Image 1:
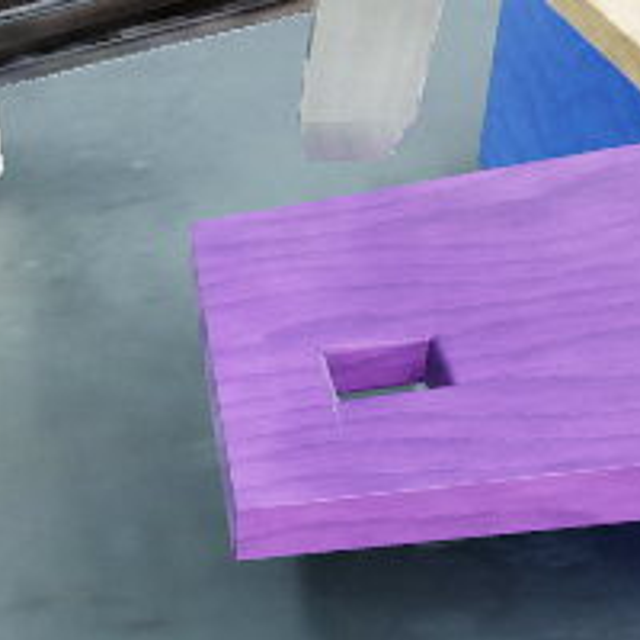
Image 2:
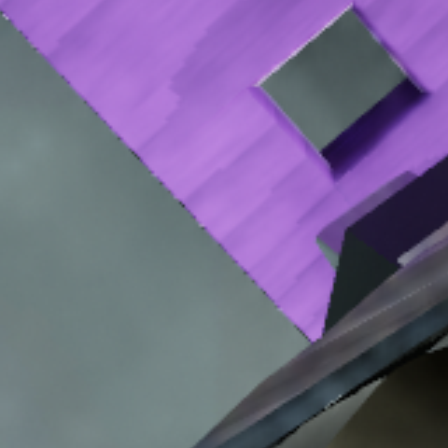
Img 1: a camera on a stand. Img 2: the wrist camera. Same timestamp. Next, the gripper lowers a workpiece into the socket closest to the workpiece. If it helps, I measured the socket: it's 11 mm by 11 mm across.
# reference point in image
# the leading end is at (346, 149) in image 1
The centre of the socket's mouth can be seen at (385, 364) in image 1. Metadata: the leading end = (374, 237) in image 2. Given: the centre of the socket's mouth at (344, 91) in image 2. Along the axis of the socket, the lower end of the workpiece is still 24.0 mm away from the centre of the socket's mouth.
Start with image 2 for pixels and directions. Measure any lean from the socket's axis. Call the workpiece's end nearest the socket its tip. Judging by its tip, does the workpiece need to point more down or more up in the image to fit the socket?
up
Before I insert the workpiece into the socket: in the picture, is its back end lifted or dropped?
Lifted
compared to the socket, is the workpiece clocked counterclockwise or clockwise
clockwise
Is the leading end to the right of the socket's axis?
No
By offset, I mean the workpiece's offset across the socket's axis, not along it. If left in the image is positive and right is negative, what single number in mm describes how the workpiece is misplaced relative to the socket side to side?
+4.0 mm
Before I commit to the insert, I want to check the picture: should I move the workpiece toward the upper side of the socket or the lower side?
Move it toward the upper side in the picture.
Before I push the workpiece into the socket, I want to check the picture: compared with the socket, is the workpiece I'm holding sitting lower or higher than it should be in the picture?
lower
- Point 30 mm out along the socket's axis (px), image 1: (419, 60)
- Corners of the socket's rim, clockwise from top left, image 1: (321, 348), (433, 332), (455, 383), (336, 398)
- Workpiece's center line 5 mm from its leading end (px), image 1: (358, 91)
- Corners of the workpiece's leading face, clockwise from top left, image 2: (311, 228), (388, 172), (435, 245), (359, 301)
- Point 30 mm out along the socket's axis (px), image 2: (437, 202)
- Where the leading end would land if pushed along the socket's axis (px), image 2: (304, 145)
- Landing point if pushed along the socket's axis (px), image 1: (329, 380)
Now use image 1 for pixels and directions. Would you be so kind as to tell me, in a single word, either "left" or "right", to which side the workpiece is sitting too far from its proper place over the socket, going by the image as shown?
left
